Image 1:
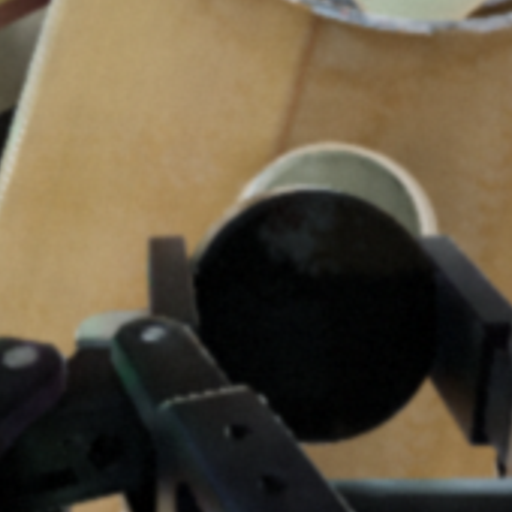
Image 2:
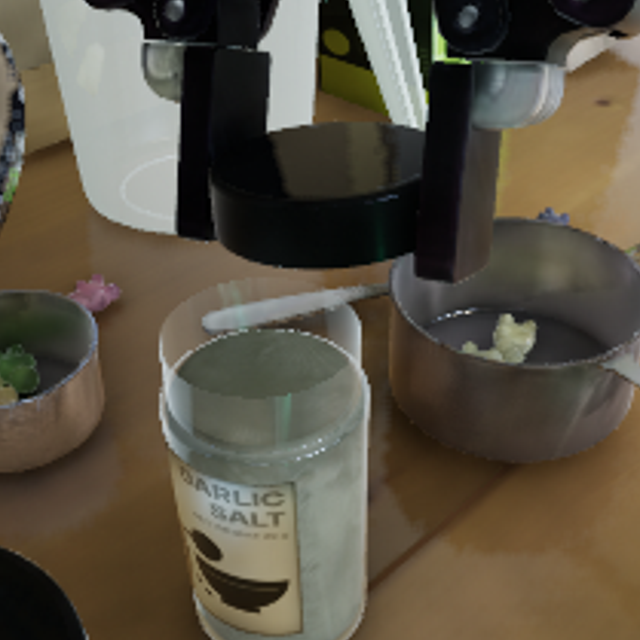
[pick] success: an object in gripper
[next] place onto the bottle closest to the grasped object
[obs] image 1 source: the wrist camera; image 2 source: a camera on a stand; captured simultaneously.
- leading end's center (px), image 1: [300, 305]
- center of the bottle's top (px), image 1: [333, 237]
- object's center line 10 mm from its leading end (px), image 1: [311, 315]
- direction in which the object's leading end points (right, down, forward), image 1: [0.00, -0.01, 1.00]
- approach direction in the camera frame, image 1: [0.11, 0.06, 0.99]
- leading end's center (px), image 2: [334, 217]
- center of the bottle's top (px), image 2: [263, 382]
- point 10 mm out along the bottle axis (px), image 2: [260, 344]
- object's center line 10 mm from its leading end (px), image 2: [330, 168]
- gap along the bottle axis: 36.0 mm
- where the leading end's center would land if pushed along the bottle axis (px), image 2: [336, 366]
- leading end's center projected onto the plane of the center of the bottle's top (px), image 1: [285, 287]
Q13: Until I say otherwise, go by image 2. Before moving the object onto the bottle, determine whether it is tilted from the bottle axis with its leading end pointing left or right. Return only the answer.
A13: right
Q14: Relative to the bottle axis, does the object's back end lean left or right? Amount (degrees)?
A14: left, 3°
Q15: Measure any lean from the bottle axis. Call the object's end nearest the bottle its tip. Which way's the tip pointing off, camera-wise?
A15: Toward the camera.
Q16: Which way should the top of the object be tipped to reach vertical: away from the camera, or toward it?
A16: toward
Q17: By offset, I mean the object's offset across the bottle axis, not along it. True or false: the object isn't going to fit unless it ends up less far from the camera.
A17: True
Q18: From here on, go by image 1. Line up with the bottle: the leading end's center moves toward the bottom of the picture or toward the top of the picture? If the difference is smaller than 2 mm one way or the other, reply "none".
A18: up
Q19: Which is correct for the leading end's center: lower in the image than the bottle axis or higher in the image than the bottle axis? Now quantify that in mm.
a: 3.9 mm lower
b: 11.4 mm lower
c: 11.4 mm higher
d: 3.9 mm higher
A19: b
